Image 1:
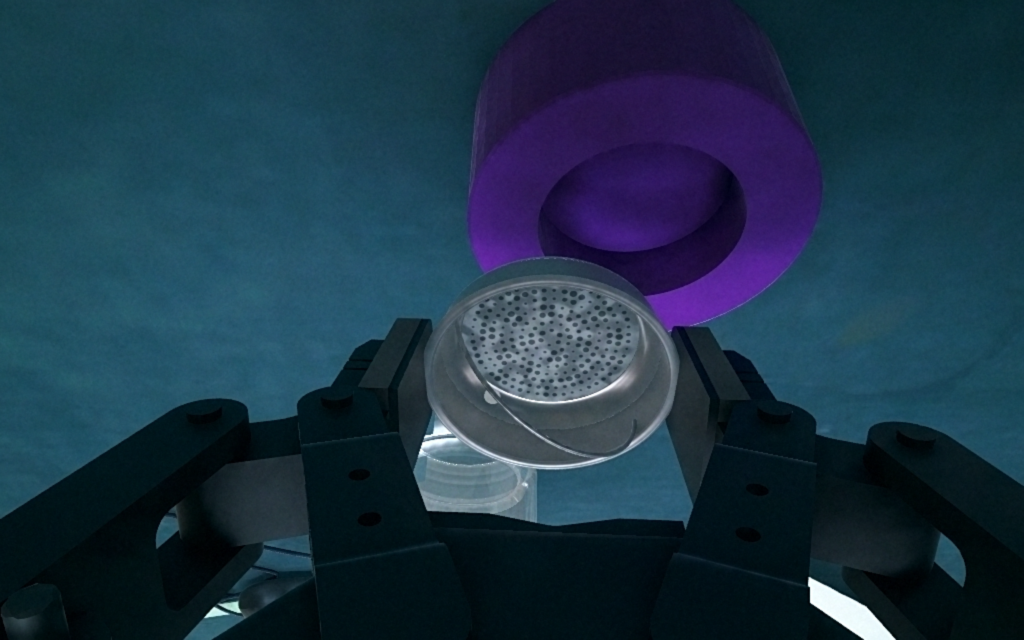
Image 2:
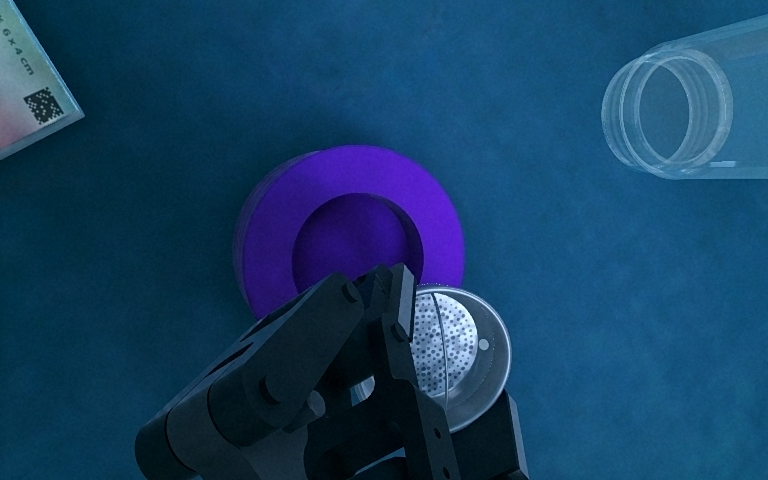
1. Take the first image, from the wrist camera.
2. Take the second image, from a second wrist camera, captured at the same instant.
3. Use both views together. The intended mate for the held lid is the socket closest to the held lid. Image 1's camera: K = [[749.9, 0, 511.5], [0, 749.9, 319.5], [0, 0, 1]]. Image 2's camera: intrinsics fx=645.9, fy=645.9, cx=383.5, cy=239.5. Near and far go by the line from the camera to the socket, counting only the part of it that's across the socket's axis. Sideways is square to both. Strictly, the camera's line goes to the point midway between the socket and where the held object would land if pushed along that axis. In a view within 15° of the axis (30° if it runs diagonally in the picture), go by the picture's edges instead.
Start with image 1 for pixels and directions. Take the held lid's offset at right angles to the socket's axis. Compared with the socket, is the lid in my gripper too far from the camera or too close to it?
It's too close to the camera.

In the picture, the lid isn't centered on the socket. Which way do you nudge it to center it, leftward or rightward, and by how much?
Rightward, 23.3 mm

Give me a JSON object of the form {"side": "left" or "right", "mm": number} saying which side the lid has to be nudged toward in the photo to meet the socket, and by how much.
{"side": "right", "mm": 23.3}

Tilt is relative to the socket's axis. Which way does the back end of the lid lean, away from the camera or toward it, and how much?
Toward the camera, 12 degrees.

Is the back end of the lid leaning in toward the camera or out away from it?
toward
